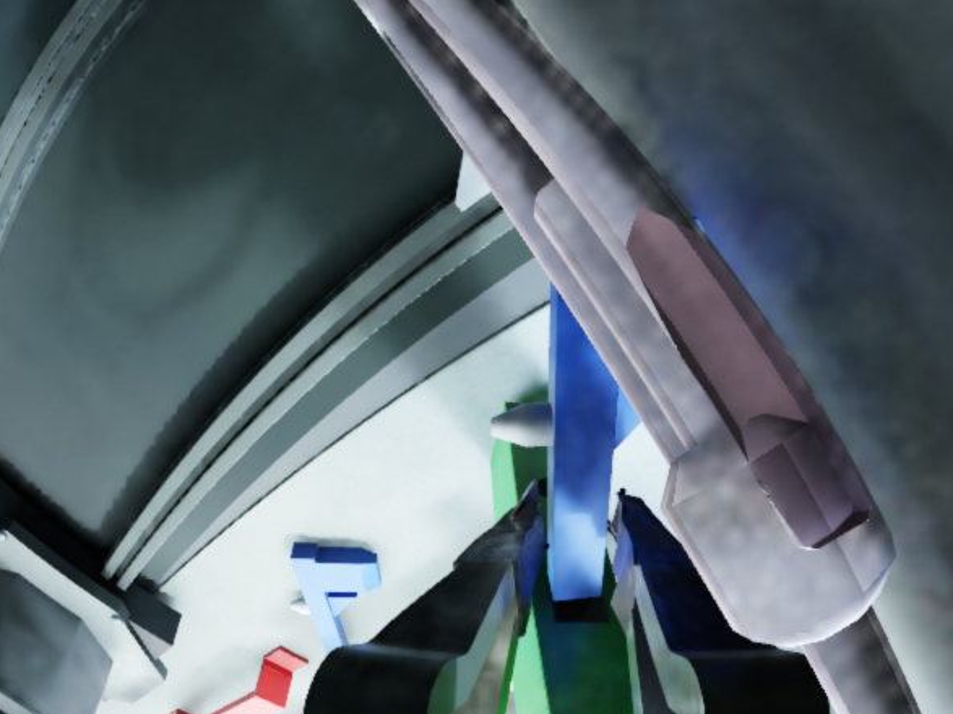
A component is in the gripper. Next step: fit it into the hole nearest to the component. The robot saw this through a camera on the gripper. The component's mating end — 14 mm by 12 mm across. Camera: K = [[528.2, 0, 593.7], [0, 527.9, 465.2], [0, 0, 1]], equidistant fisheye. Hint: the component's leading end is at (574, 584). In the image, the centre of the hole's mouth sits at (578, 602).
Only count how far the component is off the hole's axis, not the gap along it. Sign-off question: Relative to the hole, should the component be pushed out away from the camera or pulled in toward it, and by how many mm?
In toward the camera, 1.5 mm

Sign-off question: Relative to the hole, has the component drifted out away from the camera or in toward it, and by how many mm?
Out away from the camera, 1.5 mm

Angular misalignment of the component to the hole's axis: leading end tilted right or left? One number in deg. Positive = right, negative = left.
+15.0

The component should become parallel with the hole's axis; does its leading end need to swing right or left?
left

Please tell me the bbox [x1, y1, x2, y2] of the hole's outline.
[550, 583, 607, 621]

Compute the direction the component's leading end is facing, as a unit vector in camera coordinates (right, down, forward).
[-0.05, 0.84, 0.55]

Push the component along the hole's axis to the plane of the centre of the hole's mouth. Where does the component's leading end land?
(569, 594)

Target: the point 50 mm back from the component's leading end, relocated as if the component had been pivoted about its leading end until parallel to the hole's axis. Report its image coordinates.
(632, 453)
